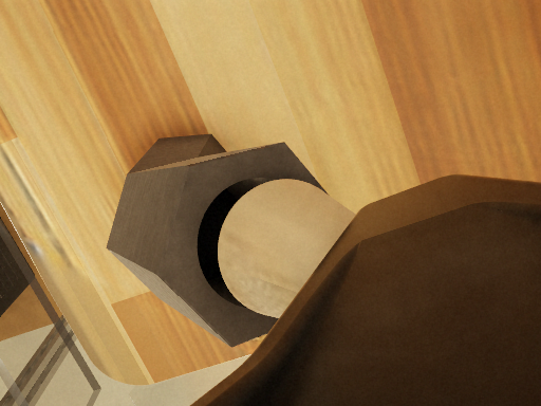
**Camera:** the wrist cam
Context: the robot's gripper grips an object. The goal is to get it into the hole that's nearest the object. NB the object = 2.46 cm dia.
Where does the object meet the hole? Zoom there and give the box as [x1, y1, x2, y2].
[110, 80, 370, 340]
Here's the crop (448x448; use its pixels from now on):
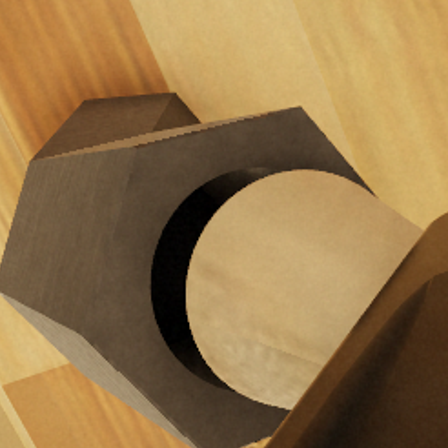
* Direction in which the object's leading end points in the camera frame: [-0.33, -0.09, 0.94]
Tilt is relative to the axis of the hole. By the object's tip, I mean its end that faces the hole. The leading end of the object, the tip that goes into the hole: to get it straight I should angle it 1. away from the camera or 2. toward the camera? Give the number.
2
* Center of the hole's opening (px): (258, 280)
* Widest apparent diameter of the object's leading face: 238 px
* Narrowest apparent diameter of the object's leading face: 218 px
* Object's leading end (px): (299, 287)
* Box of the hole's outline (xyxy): [150, 167, 356, 392]
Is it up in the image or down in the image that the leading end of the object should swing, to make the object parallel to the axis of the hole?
Down
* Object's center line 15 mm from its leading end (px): (358, 315)
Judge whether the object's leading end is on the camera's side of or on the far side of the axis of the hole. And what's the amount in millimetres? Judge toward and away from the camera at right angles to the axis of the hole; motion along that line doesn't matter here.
Far side, 0.3 mm
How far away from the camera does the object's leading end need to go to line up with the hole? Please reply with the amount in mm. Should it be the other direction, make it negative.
-0.3
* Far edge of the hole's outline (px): (354, 299)
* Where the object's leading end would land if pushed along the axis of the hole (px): (260, 280)
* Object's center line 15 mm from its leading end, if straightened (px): (372, 302)
